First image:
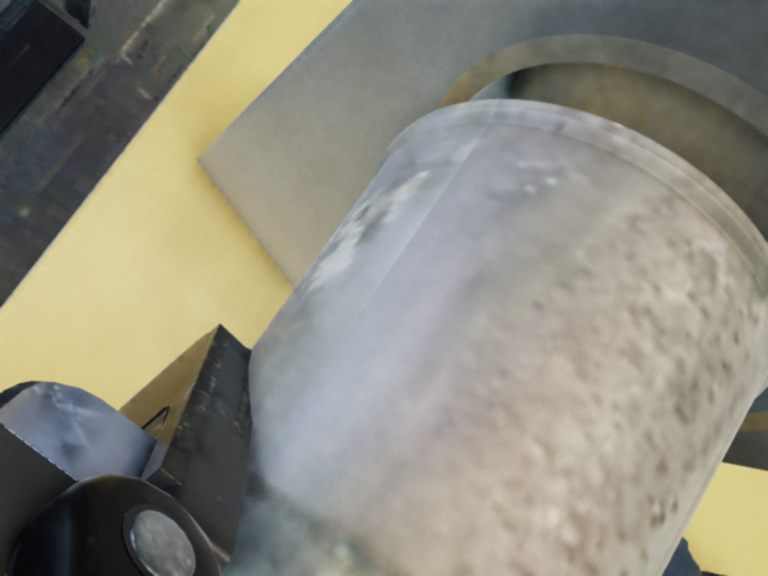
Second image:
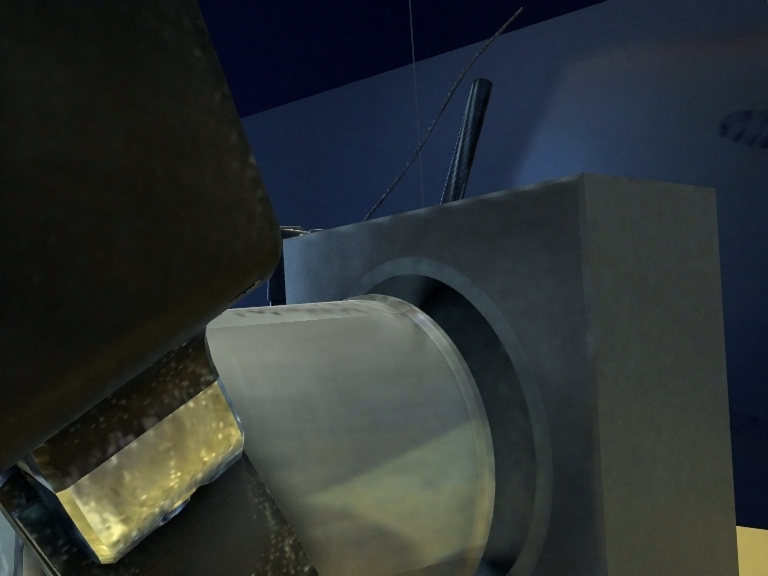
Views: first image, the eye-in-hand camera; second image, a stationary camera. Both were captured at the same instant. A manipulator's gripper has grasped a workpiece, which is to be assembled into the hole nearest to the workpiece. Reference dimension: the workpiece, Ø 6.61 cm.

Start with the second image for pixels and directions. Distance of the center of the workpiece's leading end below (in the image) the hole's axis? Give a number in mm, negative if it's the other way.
2.1
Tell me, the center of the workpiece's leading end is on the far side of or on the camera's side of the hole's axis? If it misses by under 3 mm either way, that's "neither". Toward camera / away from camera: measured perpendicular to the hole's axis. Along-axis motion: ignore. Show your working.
The second image: leading end at [372, 451], hole at [413, 431]
The first image: leading end at [549, 279], hole at [603, 261]
Let g be the gap along the axis, d the offset away from the second image's camera, and s the offset downward in the second image
s ≈ 2.1 mm
In the second image it looks 9.2 mm out along the axis: 0.79 g + 0.61 d - 0.01 s = 9.2
In the first image it looks -4.4 mm across the axis (right is positive): -0.96 d - 0.27 s = -4.4
Solving: g = 8.6 mm, d = 4.0 mm
=> Far side
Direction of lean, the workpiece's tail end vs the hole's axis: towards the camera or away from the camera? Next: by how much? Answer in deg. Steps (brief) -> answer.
If it were straight, the workpiece would be seen about 56° from end-on
It's seen about 49° from end-on
Its tail end leans 56 - 49 = 7° towards the camera, so its leading end points away from the camera
=> 7° towards
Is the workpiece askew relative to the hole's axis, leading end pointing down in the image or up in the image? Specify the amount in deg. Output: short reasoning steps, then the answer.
Leading end at [372, 451]
20 mm back along its center line: [293, 464]
If it were straight, that would be at [287, 471]
The difference has a component of 5.2 px up in the image
At about 5.43 px/mm, that's 5.2 / 5.43 = 1.0 mm
Its tail end leans asin(1.0 / 20) = 3° that way, so its leading end points down in the image
=> 3° down
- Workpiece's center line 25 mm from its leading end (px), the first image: [470, 403]
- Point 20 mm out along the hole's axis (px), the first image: [532, 342]
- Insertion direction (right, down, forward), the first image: [0.67, -0.62, 0.42]
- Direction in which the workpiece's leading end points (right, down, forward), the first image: [0.56, -0.69, 0.46]
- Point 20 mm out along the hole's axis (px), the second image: [334, 449]
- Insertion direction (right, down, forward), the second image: [0.80, -0.04, 0.60]
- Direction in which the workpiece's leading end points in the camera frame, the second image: [0.73, 0.05, 0.68]
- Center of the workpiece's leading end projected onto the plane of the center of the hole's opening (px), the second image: [404, 443]
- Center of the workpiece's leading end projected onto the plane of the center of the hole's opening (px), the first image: [579, 247]
